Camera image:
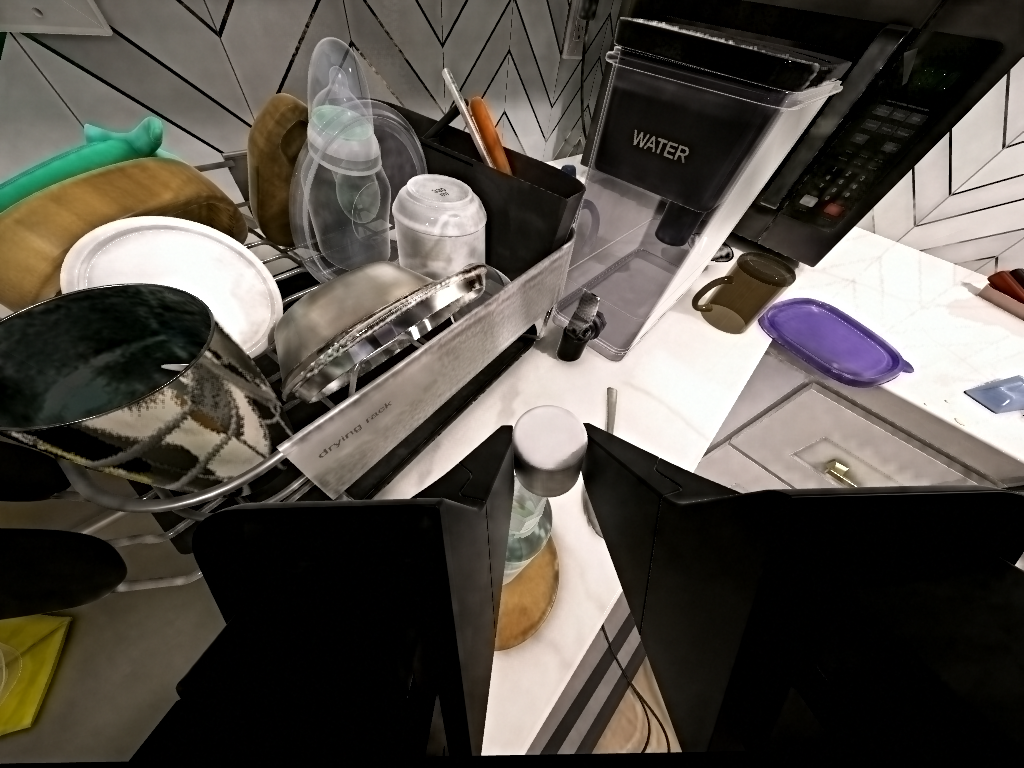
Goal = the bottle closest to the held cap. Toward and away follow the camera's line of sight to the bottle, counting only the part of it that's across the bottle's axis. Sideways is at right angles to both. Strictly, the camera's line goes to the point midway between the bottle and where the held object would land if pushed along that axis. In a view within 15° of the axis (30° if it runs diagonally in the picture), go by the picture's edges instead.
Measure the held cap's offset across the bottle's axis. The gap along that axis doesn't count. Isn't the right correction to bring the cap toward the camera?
Yes
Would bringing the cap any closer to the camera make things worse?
No
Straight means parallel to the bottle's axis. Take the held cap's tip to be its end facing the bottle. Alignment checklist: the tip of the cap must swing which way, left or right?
left
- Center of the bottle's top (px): (524, 497)
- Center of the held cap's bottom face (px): (546, 464)
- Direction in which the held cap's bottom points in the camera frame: [0.05, 0.63, 0.77]
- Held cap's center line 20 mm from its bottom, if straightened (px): (561, 438)
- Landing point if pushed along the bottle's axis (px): (536, 483)
